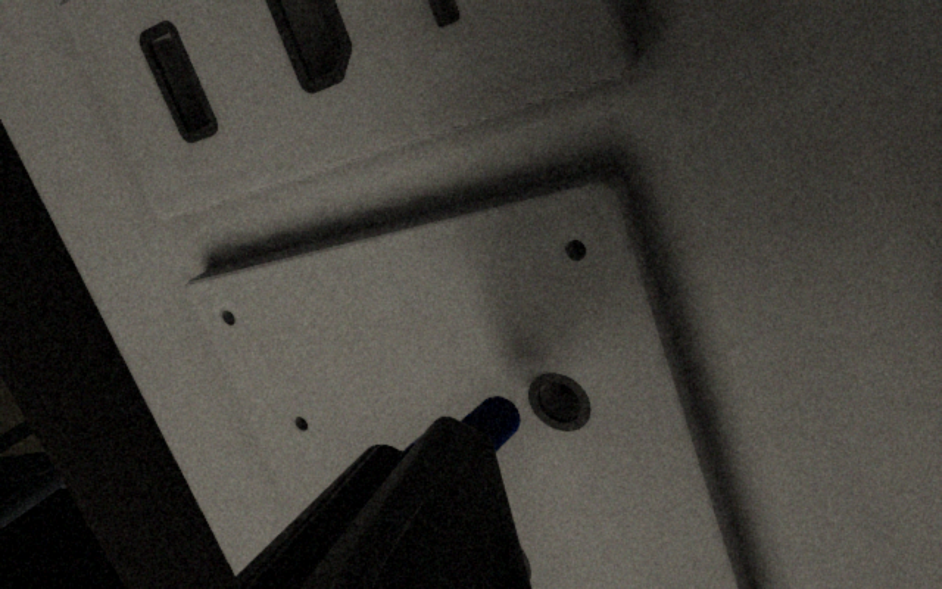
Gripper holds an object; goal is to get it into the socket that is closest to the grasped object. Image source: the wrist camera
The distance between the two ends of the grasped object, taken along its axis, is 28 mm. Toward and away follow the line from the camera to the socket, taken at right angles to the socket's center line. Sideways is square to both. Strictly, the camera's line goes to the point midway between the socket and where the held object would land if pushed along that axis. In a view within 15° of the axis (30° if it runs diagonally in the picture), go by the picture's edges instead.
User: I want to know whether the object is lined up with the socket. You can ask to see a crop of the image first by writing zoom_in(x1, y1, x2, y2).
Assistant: zoom_in(440, 320, 610, 490)
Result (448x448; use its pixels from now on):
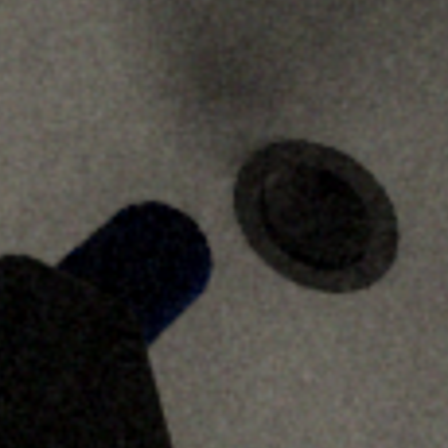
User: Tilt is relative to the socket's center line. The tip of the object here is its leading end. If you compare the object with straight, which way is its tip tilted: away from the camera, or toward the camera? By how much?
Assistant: Away from the camera, 12 degrees
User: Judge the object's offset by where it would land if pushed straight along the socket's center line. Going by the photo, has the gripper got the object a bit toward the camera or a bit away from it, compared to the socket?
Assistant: A bit away from the camera, 3.9 mm.
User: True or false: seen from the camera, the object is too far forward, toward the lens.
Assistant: False
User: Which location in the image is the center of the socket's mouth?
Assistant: (314, 218)
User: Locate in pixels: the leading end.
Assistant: (159, 253)
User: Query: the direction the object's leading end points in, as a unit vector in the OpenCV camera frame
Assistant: [0.41, -0.22, 0.89]
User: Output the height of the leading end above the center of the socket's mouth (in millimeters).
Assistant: 9.0
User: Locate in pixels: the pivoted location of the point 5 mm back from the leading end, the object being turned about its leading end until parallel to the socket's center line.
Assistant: (127, 291)
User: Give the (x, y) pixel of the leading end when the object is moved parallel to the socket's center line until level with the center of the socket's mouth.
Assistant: (211, 190)
